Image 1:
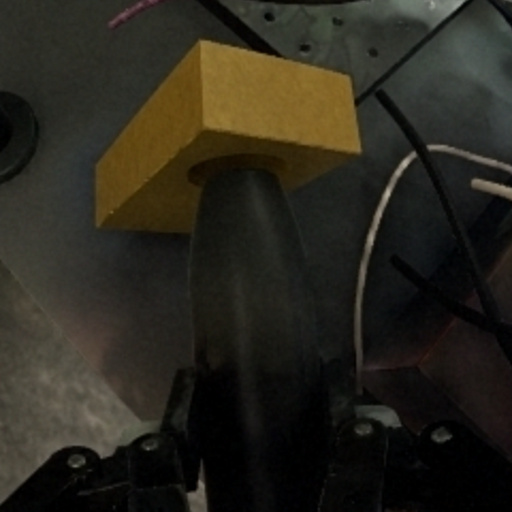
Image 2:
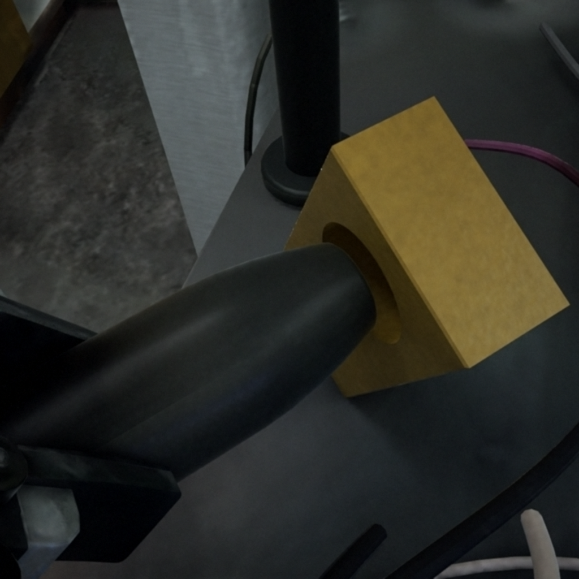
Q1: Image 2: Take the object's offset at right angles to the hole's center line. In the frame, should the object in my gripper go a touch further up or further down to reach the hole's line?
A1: down
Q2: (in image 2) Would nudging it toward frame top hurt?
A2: Yes
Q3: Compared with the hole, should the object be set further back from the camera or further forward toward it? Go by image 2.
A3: Further back
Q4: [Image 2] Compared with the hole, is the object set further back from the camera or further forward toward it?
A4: Further forward
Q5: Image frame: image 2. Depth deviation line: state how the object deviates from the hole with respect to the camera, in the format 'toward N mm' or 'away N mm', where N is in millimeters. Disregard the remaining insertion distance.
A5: toward 2.3 mm
